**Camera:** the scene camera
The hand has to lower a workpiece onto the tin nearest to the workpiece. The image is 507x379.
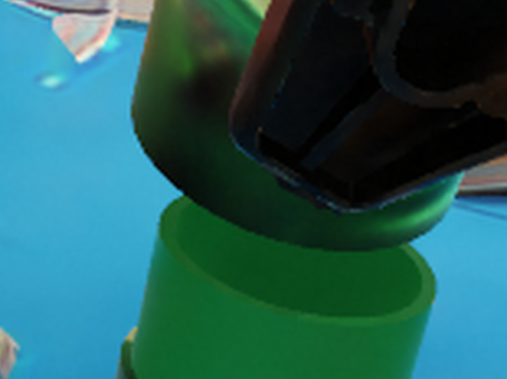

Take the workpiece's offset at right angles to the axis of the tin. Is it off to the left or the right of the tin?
left
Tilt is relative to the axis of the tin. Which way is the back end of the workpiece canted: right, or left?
It's canted right.
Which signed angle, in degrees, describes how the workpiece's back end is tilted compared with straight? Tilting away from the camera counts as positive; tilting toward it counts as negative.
-11°
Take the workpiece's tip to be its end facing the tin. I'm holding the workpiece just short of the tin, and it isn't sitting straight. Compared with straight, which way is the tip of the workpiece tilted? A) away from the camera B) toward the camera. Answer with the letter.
A
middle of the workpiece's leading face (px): (296, 142)
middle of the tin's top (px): (299, 253)
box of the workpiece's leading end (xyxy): [131, 43, 455, 251]
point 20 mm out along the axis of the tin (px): (350, 48)
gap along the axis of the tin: 10.2 mm
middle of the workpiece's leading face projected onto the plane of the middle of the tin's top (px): (271, 245)
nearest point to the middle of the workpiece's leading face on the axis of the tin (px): (325, 151)
